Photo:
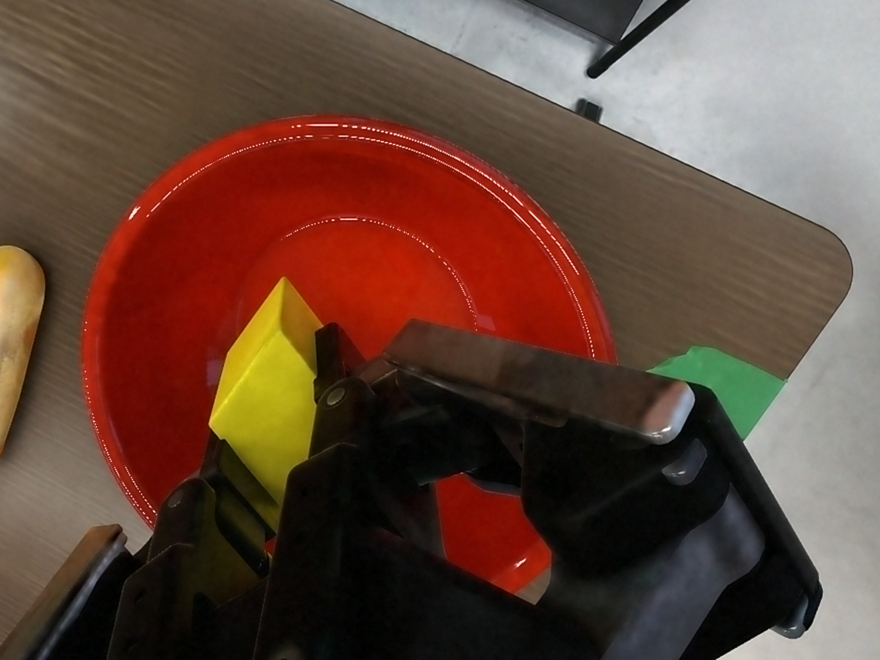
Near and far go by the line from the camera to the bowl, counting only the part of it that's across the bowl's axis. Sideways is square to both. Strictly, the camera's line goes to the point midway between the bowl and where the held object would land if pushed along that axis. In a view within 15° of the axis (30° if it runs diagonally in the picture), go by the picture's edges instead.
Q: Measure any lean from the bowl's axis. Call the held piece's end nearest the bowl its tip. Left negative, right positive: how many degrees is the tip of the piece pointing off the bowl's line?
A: -13.1°

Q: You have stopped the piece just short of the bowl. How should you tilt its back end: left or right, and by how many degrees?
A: Left, 13.1°

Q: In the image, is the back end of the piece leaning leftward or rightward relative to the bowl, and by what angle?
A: Rightward, 13.1°

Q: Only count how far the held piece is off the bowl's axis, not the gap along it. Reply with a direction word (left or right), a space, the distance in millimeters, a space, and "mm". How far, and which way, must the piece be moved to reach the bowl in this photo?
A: right 10.6 mm

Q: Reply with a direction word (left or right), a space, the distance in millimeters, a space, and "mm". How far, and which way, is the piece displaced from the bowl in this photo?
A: left 10.6 mm

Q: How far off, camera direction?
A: 6.2 mm too close to the camera.

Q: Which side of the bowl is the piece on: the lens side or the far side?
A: the lens side
